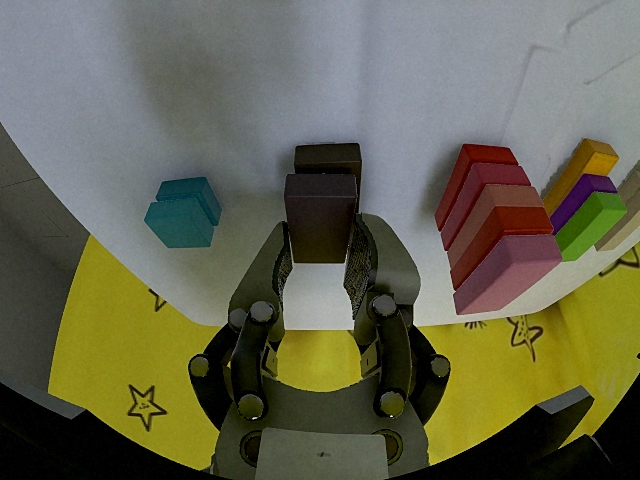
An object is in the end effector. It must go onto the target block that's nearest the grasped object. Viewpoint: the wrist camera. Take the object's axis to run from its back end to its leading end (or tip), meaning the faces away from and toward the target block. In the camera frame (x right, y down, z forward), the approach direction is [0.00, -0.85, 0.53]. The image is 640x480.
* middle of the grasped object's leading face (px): [319, 214]
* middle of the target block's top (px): [330, 205]
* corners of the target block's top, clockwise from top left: [292, 163], [363, 160], [357, 237], [306, 239]
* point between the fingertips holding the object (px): [319, 221]
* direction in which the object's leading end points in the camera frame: [0.00, -0.86, 0.51]
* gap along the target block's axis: 4.1 mm
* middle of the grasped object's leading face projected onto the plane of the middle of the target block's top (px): [319, 208]
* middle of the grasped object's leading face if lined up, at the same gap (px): [330, 212]
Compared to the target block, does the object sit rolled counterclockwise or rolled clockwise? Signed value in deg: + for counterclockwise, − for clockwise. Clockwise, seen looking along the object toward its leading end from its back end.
-4.2
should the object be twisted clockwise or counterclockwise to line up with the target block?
counterclockwise
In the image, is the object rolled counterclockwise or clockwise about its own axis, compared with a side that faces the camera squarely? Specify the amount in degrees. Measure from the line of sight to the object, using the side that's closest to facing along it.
clockwise, 0.6°
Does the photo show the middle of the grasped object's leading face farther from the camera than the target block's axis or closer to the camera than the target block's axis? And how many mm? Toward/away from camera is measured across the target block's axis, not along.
farther, 1.8 mm
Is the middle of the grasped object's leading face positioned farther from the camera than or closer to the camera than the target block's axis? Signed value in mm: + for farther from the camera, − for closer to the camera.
1.8
